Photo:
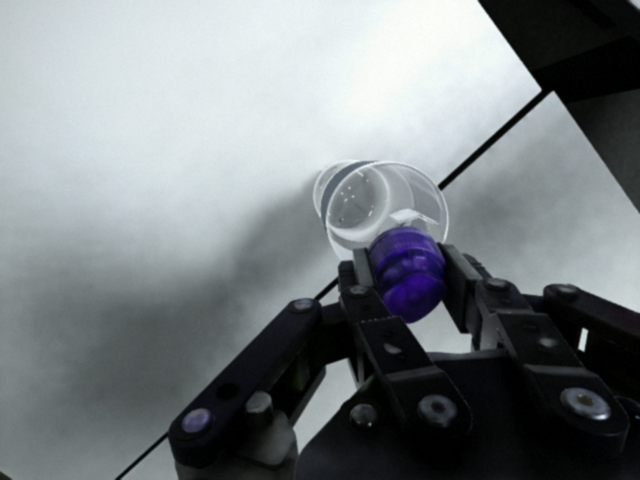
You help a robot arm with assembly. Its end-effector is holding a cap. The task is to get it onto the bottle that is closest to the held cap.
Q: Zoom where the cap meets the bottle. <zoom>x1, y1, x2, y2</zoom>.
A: <zoom>340, 170, 520, 350</zoom>
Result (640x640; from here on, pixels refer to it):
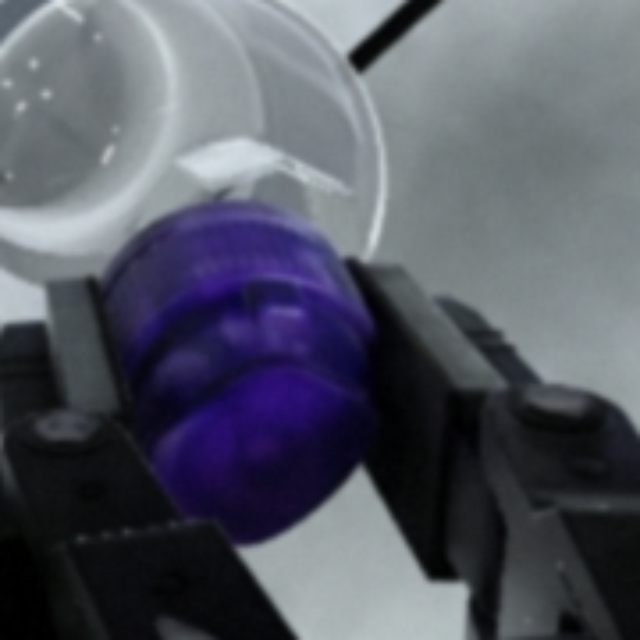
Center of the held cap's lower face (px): [218, 313]
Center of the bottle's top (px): [273, 260]
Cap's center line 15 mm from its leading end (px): [243, 384]
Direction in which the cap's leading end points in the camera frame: [0.01, -0.49, 0.87]
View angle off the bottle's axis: 23 degrees
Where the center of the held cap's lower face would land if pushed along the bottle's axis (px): [203, 299]
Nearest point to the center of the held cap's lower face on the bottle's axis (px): [291, 273]

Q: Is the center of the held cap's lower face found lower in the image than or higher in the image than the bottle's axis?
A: Lower

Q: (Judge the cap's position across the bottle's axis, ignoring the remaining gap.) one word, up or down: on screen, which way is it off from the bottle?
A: down

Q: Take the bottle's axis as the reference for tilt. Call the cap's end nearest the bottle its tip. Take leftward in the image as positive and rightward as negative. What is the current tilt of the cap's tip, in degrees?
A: -4°

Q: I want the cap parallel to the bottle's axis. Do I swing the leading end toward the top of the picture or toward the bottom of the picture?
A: Down

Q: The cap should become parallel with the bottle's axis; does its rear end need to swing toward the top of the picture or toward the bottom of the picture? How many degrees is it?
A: Up, 17 degrees

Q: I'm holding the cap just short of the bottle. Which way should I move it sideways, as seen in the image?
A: Right.

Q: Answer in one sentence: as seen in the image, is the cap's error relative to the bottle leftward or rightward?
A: Its error is leftward.
